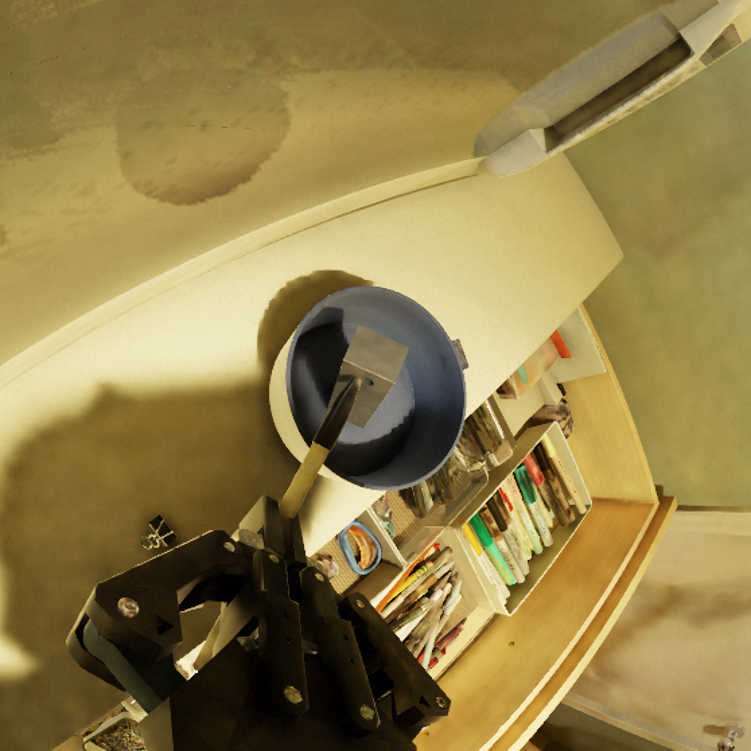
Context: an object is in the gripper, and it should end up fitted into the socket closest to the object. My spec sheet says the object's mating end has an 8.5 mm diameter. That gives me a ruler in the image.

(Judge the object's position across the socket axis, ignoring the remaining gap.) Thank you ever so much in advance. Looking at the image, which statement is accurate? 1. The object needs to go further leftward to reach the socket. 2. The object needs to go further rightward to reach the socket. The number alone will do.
2
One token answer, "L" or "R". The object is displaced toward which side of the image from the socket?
L
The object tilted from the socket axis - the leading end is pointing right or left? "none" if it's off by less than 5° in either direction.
none
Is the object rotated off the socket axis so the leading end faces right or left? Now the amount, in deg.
right, 4°
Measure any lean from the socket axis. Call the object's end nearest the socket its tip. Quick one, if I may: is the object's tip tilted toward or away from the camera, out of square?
Toward
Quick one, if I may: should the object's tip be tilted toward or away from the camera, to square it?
Away
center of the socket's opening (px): (364,380)
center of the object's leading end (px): (357,378)
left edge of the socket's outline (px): (354,375)
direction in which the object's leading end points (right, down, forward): [0.47, -0.88, 0.07]
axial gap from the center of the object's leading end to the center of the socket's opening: 1.5 mm
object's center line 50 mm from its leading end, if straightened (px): (310,482)
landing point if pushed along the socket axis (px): (358,375)
